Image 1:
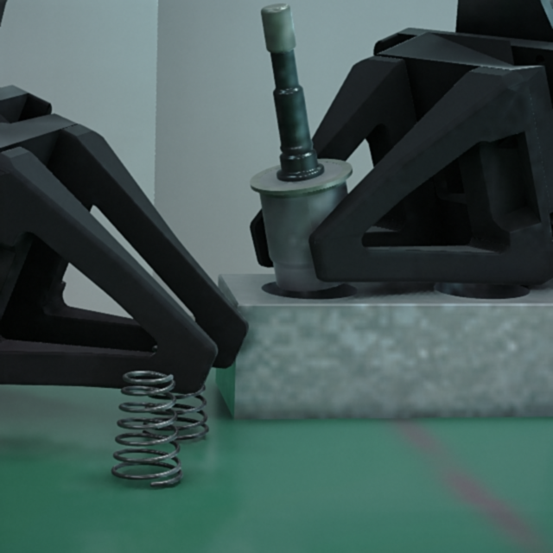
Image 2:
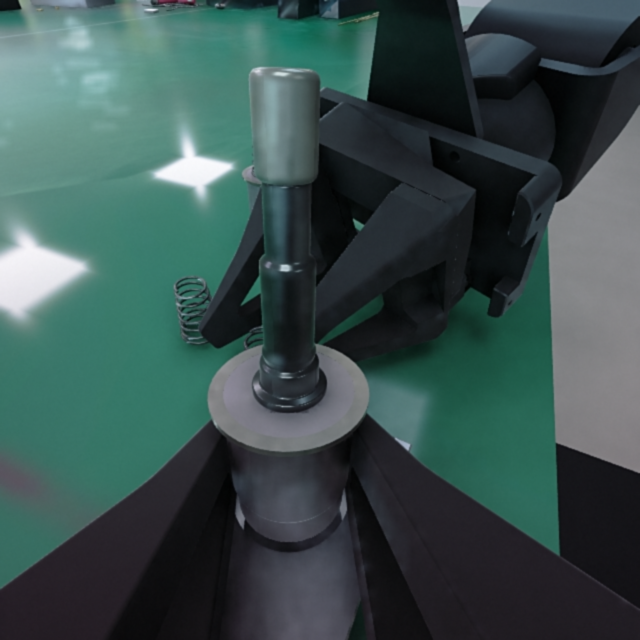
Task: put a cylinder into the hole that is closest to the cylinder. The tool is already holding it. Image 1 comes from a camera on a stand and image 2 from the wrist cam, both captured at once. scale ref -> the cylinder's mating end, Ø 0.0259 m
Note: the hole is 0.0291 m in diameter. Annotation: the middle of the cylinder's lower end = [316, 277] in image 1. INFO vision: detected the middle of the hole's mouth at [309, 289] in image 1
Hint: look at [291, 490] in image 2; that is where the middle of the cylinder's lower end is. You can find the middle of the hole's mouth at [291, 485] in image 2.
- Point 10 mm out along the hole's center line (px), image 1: [310, 256]
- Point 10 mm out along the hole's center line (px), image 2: [291, 467]
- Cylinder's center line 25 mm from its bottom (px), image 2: [290, 414]
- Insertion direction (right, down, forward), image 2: [-0.03, 0.72, 0.70]
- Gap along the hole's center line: 3.3 mm
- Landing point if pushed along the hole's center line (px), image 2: [291, 495]
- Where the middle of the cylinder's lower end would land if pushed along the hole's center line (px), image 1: [316, 288]

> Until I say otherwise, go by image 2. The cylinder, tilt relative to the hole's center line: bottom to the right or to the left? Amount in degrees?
1 deg left

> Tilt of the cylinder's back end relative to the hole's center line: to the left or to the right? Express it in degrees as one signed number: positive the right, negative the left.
1

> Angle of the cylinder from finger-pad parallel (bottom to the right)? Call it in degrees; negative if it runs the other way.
0

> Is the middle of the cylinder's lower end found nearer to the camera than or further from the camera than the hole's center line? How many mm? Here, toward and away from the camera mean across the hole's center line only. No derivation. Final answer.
2.4 mm nearer

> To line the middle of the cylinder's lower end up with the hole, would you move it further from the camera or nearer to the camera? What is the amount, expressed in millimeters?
2.4 mm further

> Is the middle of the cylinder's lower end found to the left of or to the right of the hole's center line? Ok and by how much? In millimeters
0.2 mm left

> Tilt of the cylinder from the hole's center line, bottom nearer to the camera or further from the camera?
Nearer

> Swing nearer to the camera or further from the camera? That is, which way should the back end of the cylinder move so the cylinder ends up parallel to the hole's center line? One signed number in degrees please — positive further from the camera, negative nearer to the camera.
-13

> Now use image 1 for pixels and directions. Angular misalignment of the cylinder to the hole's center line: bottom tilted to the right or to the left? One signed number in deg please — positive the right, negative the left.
10

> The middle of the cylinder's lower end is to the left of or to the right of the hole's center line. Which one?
Right

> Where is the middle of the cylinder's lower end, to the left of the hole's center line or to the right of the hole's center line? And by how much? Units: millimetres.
1.9 mm right
